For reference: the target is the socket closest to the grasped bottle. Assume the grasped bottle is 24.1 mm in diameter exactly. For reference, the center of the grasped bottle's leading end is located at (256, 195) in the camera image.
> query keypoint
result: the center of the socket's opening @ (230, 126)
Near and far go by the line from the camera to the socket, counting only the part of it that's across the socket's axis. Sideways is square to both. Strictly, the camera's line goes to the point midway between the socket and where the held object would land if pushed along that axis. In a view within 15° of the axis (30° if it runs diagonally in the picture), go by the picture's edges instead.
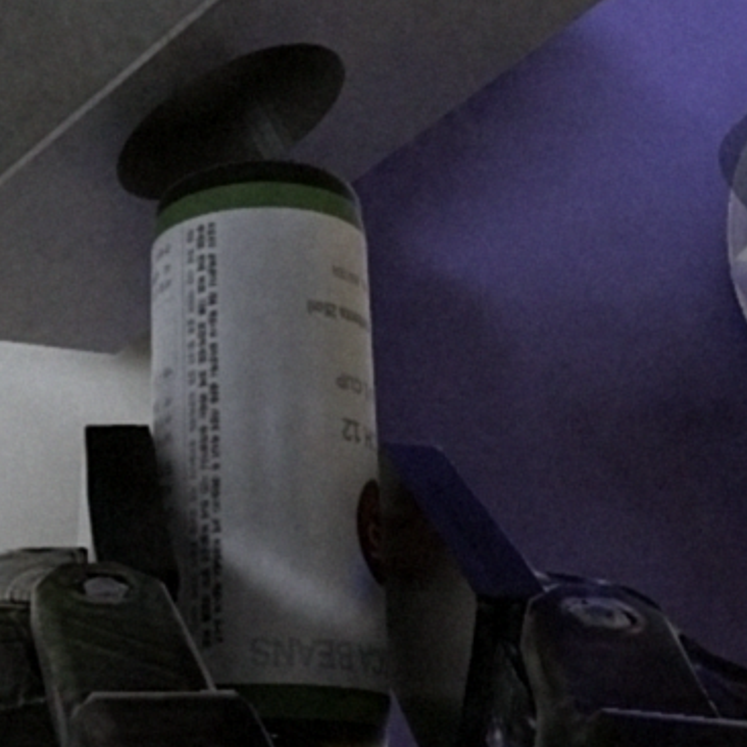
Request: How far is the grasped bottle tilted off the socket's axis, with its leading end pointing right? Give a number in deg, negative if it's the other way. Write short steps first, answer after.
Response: Leading end at (256, 195)
50 mm back along its center line: (268, 630)
If it were straight, that would be at (467, 588)
The difference has a component of 195.0 px left
At about 9.72 px/mm, that's 195.0 / 9.72 = 20.1 mm
Its back end leans asin(20.1 / 50) = 24° that way, so its leading end points right
So: 24

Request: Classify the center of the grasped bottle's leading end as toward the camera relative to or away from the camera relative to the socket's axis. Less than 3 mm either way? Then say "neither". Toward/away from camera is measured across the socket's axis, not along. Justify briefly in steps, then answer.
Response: Leading end at (256, 195), socket at (230, 126)
Gap along the axis ≈ 6.7 mm
Pushed straight in, it lands at (231, 149)
Its miss has a component of 21.0 px away from the camera
Scale that way ≈ 3.77 px/mm
Offset = 21.0 / 3.77 = 5.6 mm
So: Away

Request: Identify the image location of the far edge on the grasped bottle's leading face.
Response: (274, 233)

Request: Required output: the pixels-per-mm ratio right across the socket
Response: 9.0

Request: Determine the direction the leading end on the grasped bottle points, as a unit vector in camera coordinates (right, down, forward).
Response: [0.03, -0.94, 0.34]

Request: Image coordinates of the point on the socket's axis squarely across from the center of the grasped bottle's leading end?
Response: (256, 173)

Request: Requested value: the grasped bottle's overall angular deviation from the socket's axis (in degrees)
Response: 24°
